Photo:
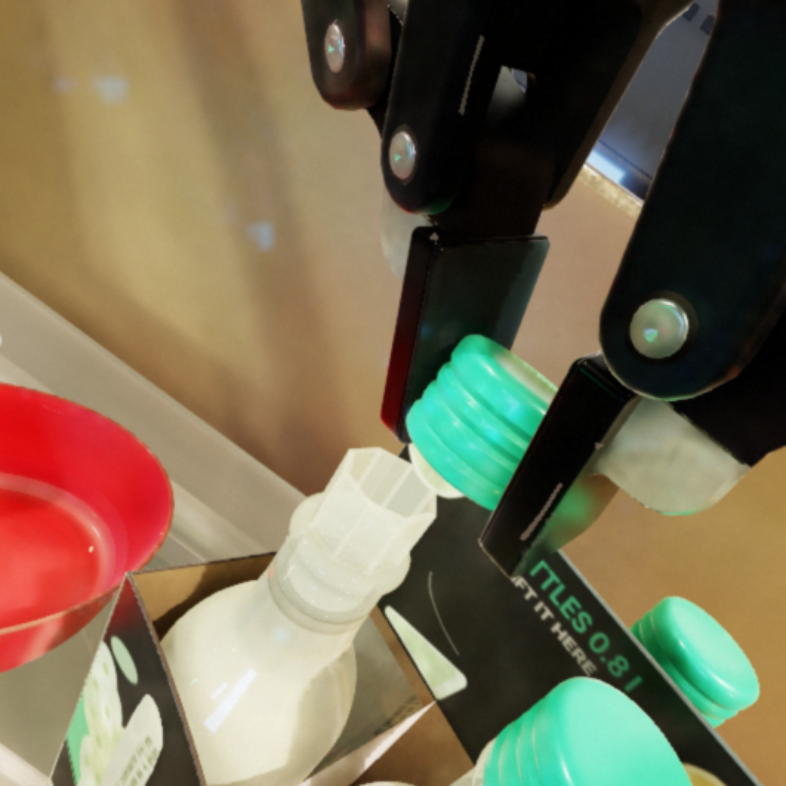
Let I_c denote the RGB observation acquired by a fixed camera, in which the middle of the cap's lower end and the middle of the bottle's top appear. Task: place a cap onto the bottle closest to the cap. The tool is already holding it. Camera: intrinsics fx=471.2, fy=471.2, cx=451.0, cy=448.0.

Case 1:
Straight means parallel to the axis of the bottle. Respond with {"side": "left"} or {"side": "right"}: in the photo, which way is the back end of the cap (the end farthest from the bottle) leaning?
{"side": "right"}

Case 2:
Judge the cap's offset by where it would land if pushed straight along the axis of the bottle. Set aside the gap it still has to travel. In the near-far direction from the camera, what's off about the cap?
It's too near the camera.

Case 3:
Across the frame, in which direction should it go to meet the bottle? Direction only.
left

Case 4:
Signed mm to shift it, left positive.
8.6 mm

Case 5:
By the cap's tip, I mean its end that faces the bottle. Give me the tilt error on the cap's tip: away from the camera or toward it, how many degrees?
Toward the camera, 5°

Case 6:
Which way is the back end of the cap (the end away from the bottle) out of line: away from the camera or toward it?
Away from the camera
